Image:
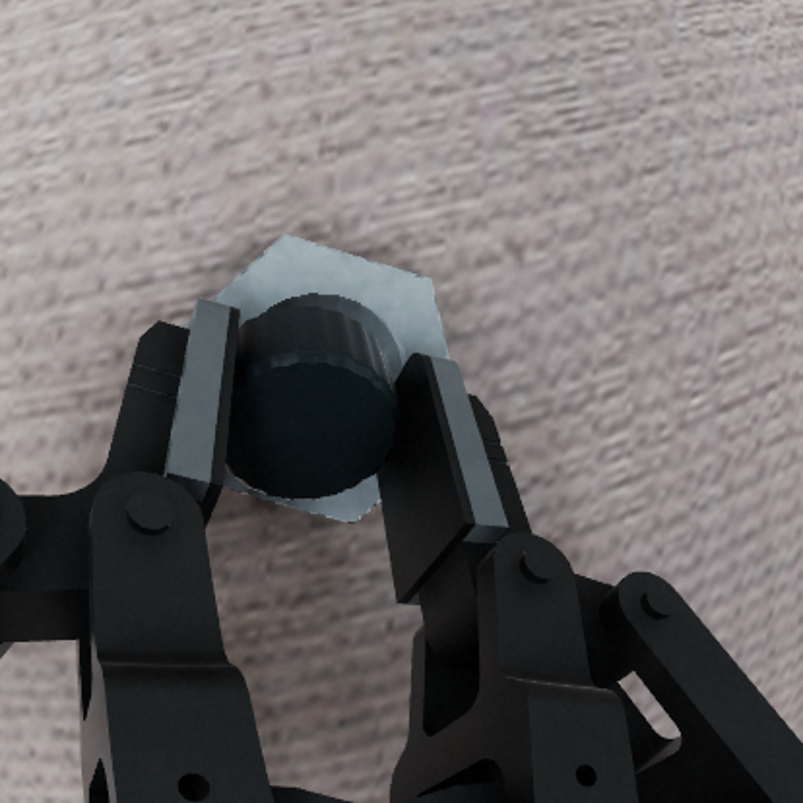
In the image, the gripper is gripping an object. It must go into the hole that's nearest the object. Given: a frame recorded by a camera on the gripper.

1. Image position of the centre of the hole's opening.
(319, 384)

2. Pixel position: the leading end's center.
(300, 383)

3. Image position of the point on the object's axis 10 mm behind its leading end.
(304, 417)

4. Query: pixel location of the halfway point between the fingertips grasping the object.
(312, 396)

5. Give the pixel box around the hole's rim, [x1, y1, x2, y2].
[227, 293, 410, 472]

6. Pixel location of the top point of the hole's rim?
(319, 293)

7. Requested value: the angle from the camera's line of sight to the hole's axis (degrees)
9 deg

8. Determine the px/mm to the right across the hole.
5.3

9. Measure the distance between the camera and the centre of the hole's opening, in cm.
13.1 cm

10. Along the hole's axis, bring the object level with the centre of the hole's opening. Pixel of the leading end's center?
(299, 376)

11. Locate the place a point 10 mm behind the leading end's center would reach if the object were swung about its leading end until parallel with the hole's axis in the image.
(300, 393)

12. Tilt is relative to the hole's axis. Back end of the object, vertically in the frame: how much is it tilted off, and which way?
25°, down

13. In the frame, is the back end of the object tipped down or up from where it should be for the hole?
down

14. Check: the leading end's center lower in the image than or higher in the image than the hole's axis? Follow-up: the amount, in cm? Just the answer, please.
Higher, 0.16 cm

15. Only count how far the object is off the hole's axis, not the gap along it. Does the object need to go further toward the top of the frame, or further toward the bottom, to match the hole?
Further toward the bottom
